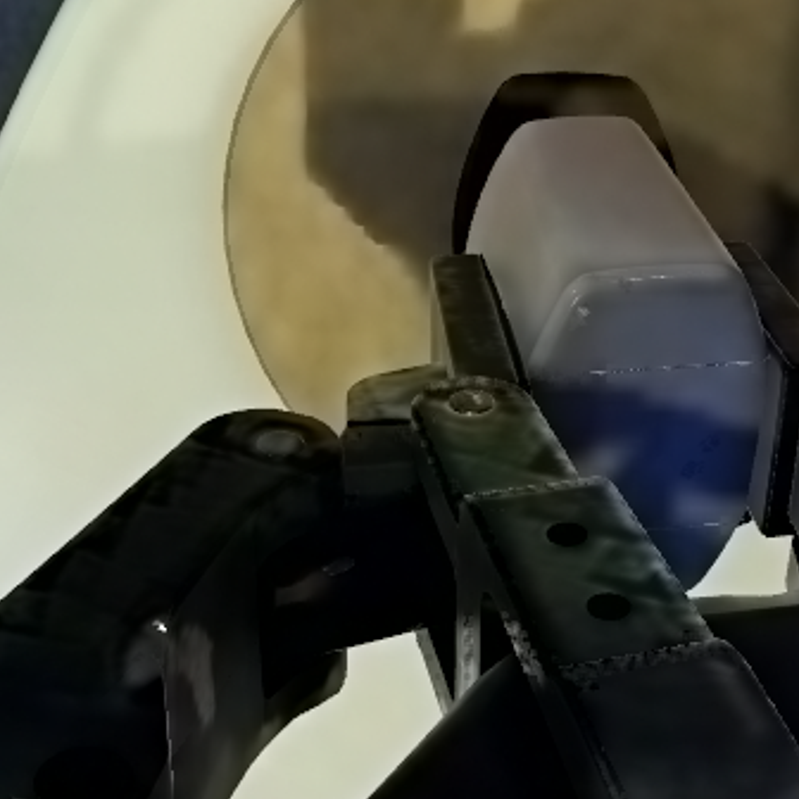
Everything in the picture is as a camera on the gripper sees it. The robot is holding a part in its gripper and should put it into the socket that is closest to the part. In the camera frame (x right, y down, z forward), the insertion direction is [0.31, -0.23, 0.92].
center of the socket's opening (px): [568, 242]
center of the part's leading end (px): [570, 271]
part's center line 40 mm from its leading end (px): [637, 447]
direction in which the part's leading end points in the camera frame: [0.01, -0.41, 0.91]
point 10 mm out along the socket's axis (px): [561, 263]
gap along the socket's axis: 9.9 mm
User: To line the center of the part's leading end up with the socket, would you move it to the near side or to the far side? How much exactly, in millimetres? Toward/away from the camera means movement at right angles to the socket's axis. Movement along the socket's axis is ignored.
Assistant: near side, 0.7 mm
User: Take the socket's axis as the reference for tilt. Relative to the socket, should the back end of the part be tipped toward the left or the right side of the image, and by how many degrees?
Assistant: Toward the left side, 19 degrees
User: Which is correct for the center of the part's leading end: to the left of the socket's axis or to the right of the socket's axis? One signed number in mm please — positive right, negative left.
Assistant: 1.5
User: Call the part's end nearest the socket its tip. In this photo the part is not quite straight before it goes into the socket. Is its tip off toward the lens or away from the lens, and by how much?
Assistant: Toward the lens, 7°
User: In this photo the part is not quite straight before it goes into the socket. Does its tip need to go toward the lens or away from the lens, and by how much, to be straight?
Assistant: Away from the lens, 7°
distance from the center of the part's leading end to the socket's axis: 1.6 mm
